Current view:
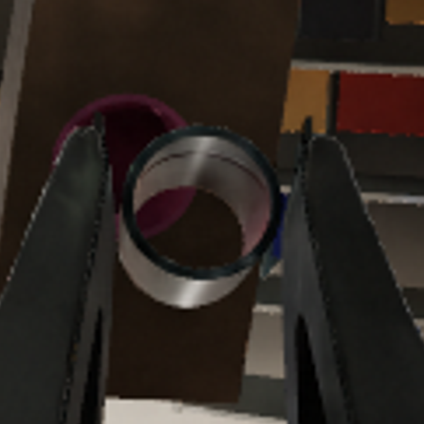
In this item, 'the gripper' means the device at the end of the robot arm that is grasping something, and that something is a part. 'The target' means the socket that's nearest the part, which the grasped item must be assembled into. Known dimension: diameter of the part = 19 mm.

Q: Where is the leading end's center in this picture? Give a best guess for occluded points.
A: (185, 241)

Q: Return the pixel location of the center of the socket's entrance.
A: (126, 168)

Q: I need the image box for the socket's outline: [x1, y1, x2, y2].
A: [59, 101, 192, 233]

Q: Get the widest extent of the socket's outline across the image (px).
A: 134

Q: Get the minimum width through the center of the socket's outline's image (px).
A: 130

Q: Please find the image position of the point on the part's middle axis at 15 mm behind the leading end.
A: (195, 218)

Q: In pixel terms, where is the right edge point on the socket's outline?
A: (192, 166)

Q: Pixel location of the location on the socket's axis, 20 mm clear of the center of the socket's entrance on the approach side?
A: (153, 192)

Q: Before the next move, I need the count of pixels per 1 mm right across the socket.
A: 6.0

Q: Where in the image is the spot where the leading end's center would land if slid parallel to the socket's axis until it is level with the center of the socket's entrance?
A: (146, 204)

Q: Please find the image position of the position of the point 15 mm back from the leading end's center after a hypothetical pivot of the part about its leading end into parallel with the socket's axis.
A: (215, 270)

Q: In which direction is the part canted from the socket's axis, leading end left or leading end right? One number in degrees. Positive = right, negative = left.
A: +8

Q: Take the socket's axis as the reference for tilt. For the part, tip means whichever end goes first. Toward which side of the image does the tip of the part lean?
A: Right

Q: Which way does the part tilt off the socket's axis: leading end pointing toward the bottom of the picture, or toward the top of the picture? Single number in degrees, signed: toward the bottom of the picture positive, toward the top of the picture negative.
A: +26

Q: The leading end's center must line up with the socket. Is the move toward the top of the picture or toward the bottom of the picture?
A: Up

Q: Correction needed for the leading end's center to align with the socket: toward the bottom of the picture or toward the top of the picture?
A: Up

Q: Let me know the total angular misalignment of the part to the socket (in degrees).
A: 28
